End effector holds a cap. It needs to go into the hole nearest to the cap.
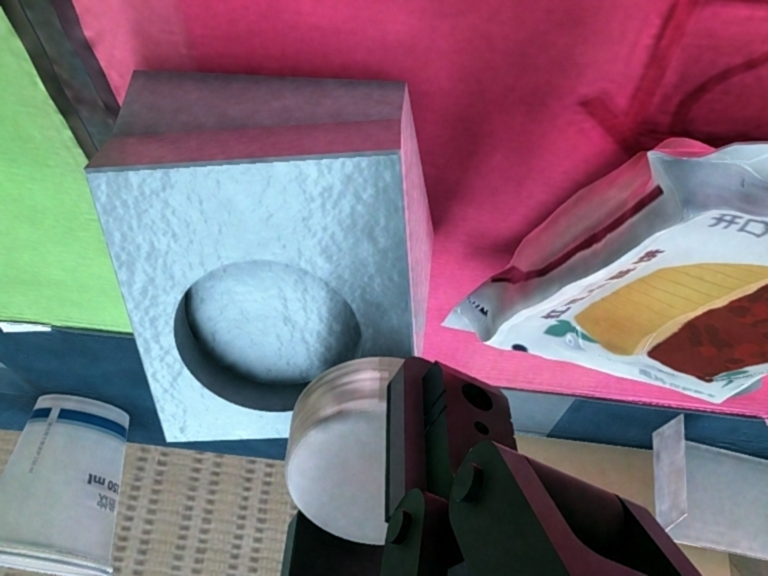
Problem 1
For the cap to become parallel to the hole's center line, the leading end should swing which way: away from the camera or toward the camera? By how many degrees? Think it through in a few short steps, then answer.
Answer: Leading end at (382, 428)
10 mm back along its center line: (381, 461)
If it were straight, that would be at (381, 461)
The difference has a component of 0.3 px toward the camera
At about 3.46 px/mm, that's 0.3 / 3.46 = 0.1 mm
Its tail end leans asin(0.1 / 10) = 1° that way, so its leading end points away from the camera
Answer: Toward, 1 degree
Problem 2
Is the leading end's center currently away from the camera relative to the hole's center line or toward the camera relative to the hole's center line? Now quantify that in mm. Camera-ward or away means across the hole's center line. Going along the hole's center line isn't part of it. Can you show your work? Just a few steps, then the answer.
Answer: Leading end at (382, 428), hole at (267, 340)
Gap along the axis ≈ 10.2 mm
Pushed straight in, it lands at (384, 398)
Its miss has a component of 42.0 px away from the camera
Scale that way ≈ 3.44 px/mm
Offset = 42.0 / 3.44 = 12.2 mm
Answer: Away, 12.2 mm
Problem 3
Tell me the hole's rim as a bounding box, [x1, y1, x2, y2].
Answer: [173, 259, 361, 412]
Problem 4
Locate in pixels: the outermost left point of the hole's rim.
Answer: (173, 327)
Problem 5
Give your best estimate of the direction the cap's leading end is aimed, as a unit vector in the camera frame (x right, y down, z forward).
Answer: [0.03, -0.53, 0.85]
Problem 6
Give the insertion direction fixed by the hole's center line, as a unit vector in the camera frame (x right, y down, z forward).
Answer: [0.03, -0.53, 0.84]
